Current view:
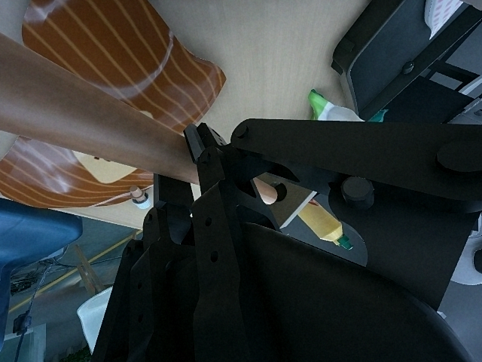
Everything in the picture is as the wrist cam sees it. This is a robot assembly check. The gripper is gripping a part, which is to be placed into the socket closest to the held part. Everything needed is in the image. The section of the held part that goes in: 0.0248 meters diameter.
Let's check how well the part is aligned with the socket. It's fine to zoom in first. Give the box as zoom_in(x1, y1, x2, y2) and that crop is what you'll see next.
zoom_in(220, 140, 320, 240)
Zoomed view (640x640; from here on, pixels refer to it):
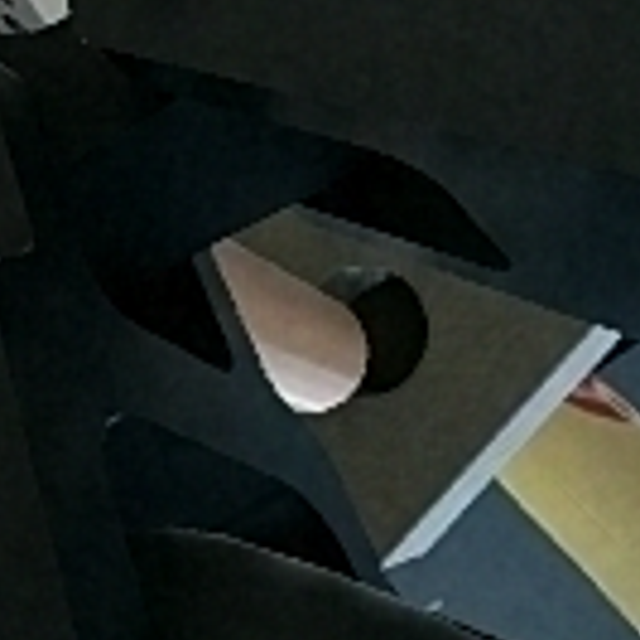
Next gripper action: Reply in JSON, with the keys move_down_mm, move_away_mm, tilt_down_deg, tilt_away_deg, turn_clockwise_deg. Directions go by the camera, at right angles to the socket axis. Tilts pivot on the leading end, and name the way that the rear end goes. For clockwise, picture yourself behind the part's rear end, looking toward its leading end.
{"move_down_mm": -7.3, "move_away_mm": -1.7, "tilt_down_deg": 5, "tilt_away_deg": -1, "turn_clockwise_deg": 0}
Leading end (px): (313, 354)
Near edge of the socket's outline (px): (427, 342)
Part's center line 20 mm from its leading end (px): (276, 339)
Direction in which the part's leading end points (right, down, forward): [0.51, 0.23, 0.83]
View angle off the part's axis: 23 degrees
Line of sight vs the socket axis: 19 degrees
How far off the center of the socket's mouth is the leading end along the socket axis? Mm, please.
Unclear from this far: probably 12 to 37 mm. A closer look would settle it.
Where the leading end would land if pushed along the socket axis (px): (350, 360)
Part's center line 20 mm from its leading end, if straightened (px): (275, 348)
